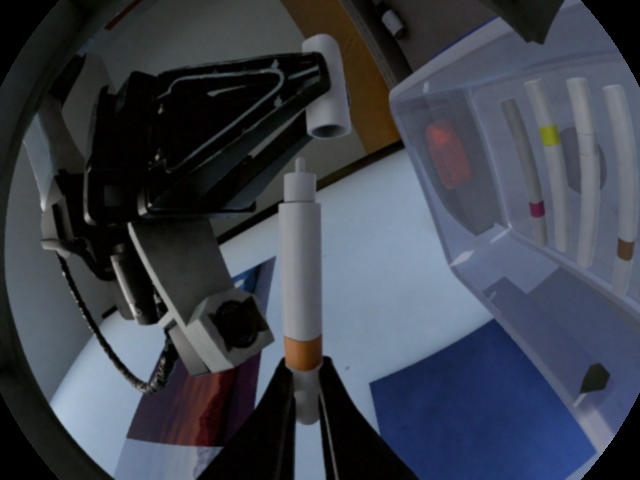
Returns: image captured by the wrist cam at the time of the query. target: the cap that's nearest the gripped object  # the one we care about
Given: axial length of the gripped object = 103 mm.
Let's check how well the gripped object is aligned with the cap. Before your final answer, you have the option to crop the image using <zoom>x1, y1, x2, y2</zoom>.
<zoom>170, 90, 390, 310</zoom>
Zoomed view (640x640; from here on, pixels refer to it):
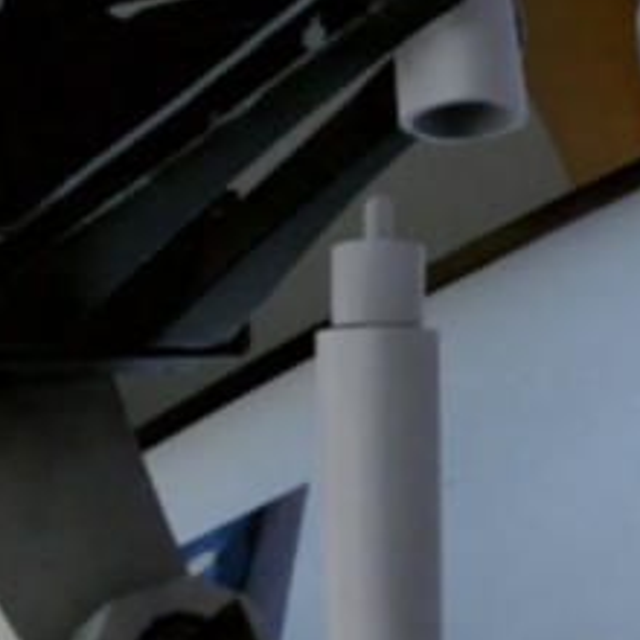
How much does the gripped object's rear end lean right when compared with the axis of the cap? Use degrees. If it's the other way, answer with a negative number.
-4
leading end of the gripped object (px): [378, 195]
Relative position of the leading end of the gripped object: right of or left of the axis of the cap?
left
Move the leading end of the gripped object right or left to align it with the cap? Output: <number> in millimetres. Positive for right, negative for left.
10
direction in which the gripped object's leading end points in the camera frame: [-0.01, -1.00, -0.08]
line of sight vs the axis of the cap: 69°
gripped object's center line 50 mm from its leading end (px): [384, 628]
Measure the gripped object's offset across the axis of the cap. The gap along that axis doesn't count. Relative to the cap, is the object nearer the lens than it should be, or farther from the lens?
Farther
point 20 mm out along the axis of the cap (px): [480, 303]
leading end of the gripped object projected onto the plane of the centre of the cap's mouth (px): [375, 147]
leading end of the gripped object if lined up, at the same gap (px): [468, 171]
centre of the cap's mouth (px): [464, 121]
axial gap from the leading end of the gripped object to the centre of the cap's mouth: 6 mm
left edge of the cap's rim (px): [411, 125]
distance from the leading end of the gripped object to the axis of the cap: 12 mm
